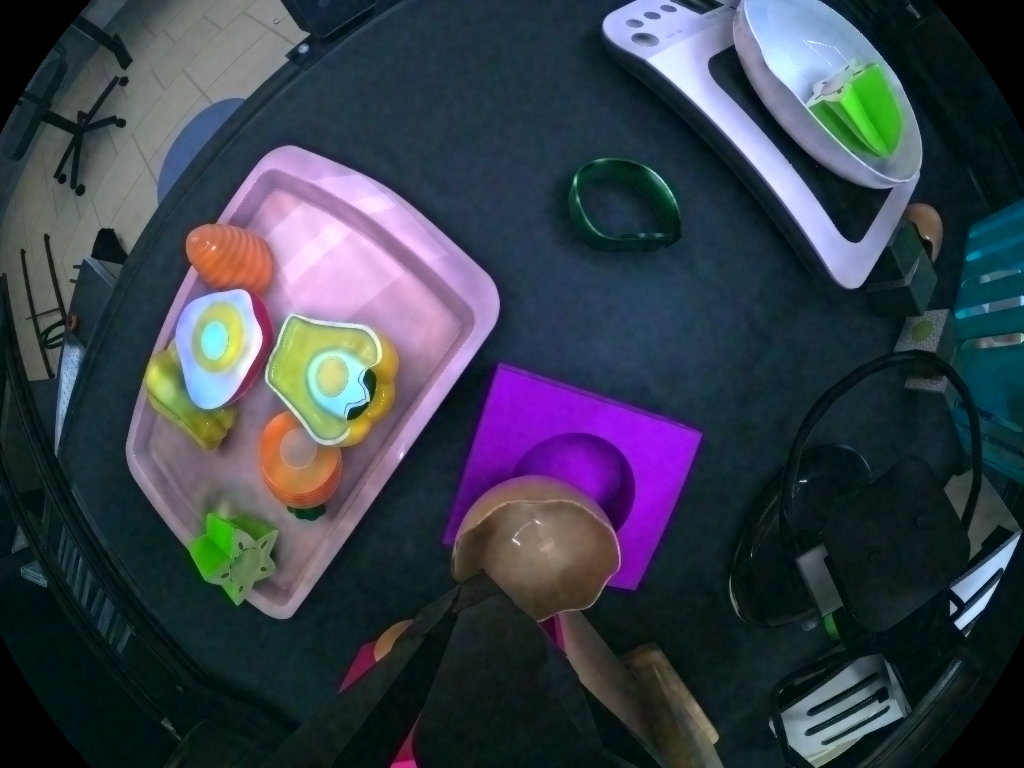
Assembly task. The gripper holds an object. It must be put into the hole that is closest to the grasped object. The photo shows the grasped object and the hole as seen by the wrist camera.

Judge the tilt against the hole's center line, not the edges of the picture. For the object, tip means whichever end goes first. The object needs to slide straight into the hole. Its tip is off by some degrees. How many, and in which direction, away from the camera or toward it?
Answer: 12 degrees, toward the camera.
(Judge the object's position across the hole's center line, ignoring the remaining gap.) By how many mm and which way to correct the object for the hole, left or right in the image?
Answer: 14.3 mm right
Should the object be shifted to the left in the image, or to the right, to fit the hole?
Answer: It should be shifted to the right.
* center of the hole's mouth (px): (572, 496)
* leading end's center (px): (530, 507)
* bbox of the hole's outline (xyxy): [506, 432, 634, 553]
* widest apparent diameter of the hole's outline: 130 px
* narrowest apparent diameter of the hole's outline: 118 px
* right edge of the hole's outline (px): (634, 477)
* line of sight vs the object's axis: 35 degrees
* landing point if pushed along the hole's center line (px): (530, 501)
